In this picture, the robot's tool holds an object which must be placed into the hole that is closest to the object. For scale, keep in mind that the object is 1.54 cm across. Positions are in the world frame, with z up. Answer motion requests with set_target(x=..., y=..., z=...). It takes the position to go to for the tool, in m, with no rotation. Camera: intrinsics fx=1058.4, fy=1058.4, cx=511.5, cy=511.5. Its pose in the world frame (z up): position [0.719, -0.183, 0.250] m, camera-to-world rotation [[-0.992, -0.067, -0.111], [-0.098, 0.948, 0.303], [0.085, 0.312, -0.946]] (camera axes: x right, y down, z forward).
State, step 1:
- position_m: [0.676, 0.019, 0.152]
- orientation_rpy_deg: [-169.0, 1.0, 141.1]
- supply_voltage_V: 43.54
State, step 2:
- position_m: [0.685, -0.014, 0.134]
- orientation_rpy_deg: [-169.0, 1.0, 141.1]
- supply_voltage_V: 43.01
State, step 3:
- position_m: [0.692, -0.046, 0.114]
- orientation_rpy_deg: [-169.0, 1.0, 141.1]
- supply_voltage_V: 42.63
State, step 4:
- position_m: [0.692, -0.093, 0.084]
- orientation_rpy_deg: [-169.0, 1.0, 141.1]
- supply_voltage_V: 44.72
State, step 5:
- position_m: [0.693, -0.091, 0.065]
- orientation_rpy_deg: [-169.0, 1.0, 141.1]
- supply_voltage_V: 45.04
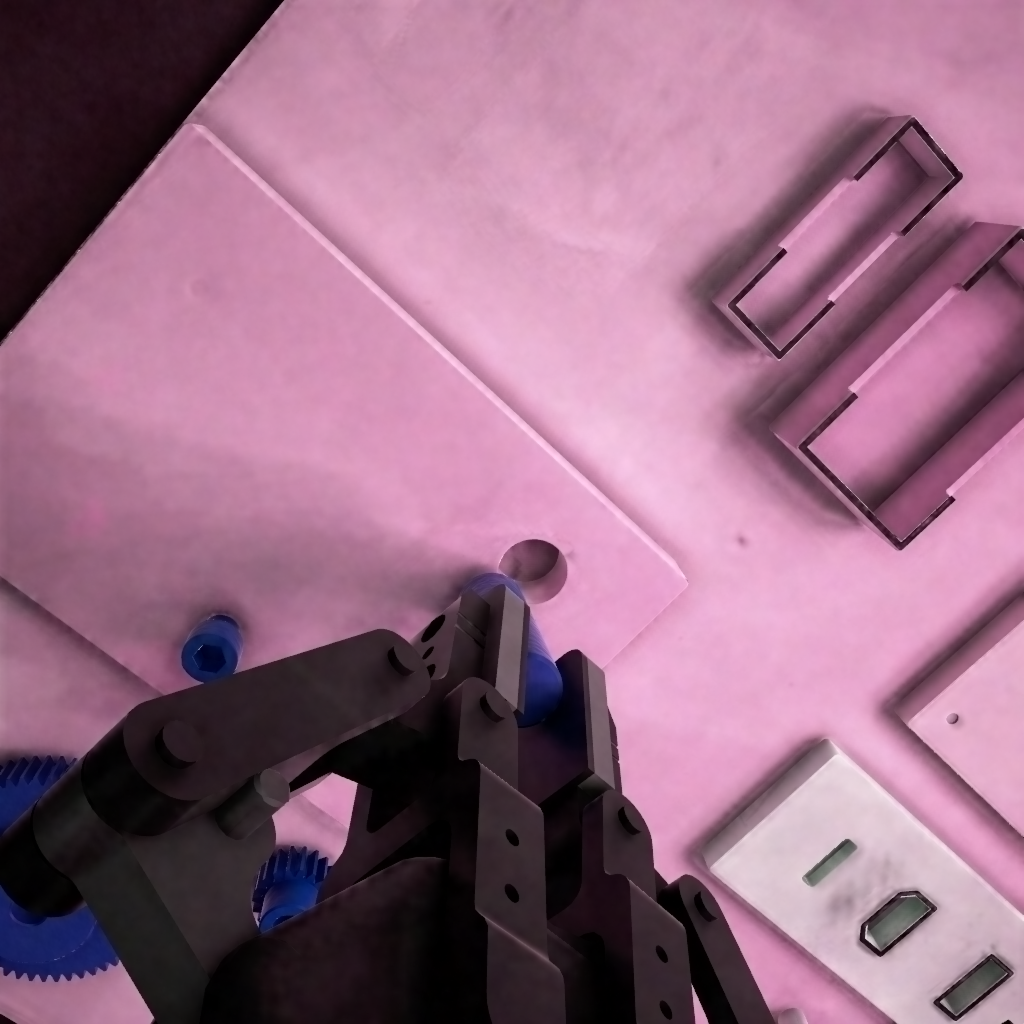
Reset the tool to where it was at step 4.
set_target(x=0.692, y=-0.093, z=0.084)
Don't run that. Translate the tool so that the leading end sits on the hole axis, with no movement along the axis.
set_target(x=0.683, y=-0.098, z=0.065)
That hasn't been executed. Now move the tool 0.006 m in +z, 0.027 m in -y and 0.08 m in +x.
set_target(x=0.773, y=-0.118, z=0.071)
